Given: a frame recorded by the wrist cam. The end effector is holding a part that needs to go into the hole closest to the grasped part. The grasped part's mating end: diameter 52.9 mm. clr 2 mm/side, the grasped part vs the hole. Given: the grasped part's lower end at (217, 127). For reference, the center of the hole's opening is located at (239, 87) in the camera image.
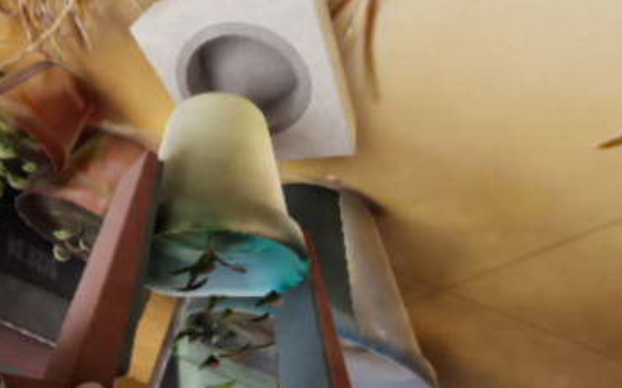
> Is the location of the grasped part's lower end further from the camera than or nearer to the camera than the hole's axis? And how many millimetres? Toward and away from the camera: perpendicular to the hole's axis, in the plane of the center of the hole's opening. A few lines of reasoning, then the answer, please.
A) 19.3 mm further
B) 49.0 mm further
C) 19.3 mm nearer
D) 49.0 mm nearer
Leading end at (217, 127), hole at (239, 87)
Gap along the axis ≈ 12.6 mm
Pushed straight in, it lands at (223, 111)
Its miss has a component of 28.2 px further from the camera
Scale that way ≈ 1.46 px/mm
Offset = 28.2 / 1.46 = 19.3 mm
Answer: A
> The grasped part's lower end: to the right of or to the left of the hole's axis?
Left
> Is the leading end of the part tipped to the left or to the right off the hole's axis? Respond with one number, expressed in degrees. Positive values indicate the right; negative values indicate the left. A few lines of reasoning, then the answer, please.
Leading end at (217, 127)
50 mm back along its center line: (214, 214)
If it were straight, that would be at (182, 208)
The difference has a component of 31.3 px to the right
At about 2.46 px/mm, that's 31.3 / 2.46 = 12.7 mm
Its back end leans asin(12.7 / 50) = 15° that way, so its leading end points to the left
Answer: -15
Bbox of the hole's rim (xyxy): [185, 34, 298, 129]
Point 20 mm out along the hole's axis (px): (229, 113)
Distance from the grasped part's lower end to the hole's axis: 19.6 mm
